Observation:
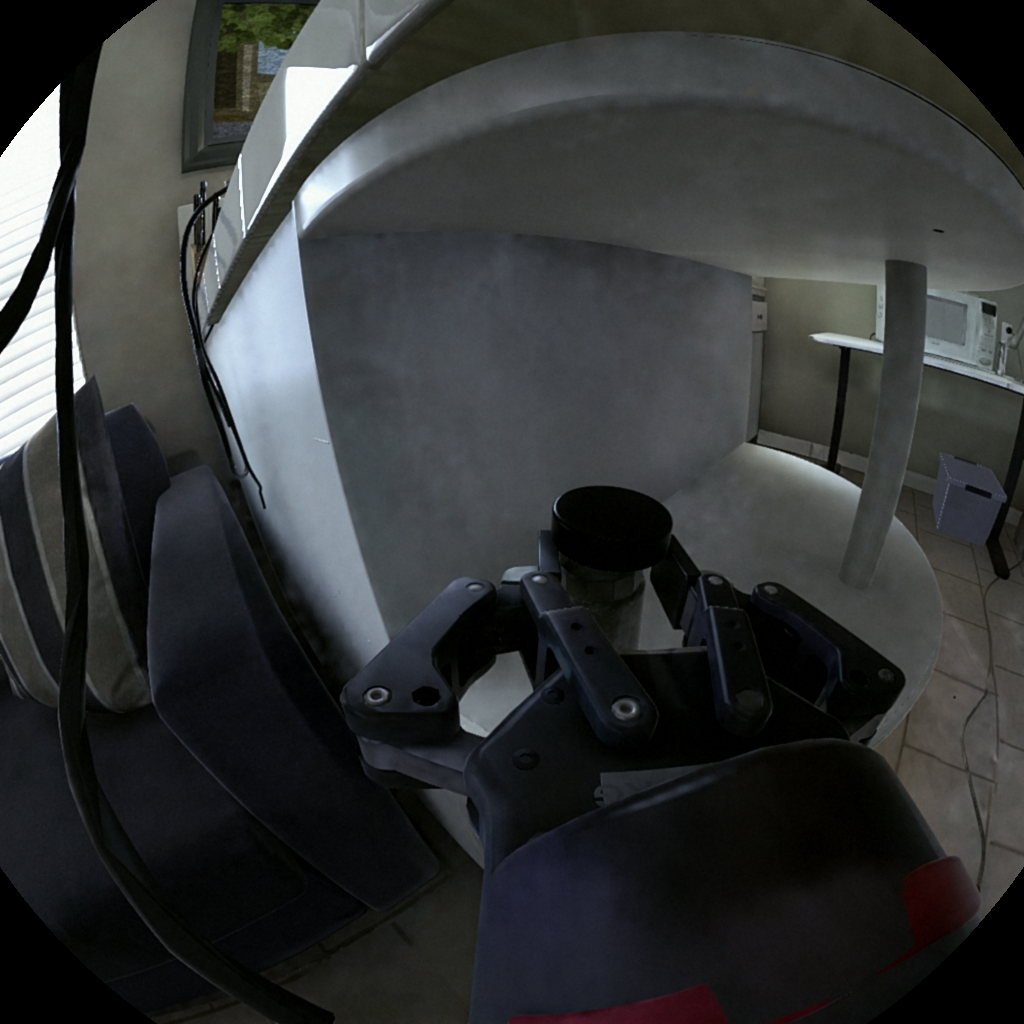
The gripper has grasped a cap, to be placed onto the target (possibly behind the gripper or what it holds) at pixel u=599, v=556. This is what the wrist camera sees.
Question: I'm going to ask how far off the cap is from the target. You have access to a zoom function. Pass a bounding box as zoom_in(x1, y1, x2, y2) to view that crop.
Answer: zoom_in(510, 480, 730, 700)
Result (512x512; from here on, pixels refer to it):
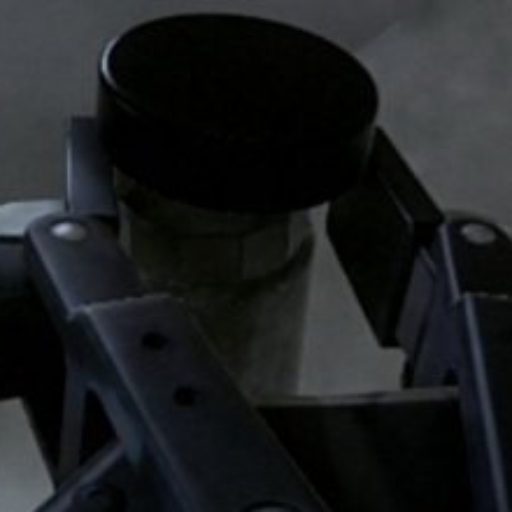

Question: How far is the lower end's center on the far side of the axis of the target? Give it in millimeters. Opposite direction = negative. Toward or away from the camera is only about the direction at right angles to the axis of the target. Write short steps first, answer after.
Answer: Lower end at (232, 134), target at (207, 178)
Gap along the axis ≈ 19.3 mm
Pushed straight on, it lands at (229, 230)
Its miss has a component of 51.9 px towards the camera
Scale that way ≈ 3.16 px/mm
Offset = 51.9 / 3.16 = 16.4 mm
=> -16.4

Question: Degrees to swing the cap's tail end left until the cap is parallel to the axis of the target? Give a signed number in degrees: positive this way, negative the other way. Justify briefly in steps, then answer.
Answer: Lower end at (232, 134)
10 mm back along its center line: (239, 80)
If it were straight, that would be at (232, 80)
The difference has a component of 7.0 px right
At about 6.27 px/mm, that's 7.0 / 6.27 = 1.1 mm
Its tail end leans asin(1.1 / 10) = 6° that way, so its lower end points left
=> 6

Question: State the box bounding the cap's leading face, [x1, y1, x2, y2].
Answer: [94, 70, 367, 216]

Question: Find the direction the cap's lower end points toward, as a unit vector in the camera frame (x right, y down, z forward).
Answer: [-0.02, 0.88, 0.47]

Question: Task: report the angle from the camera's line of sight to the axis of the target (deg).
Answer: 57°

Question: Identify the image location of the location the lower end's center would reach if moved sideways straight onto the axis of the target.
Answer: (207, 87)
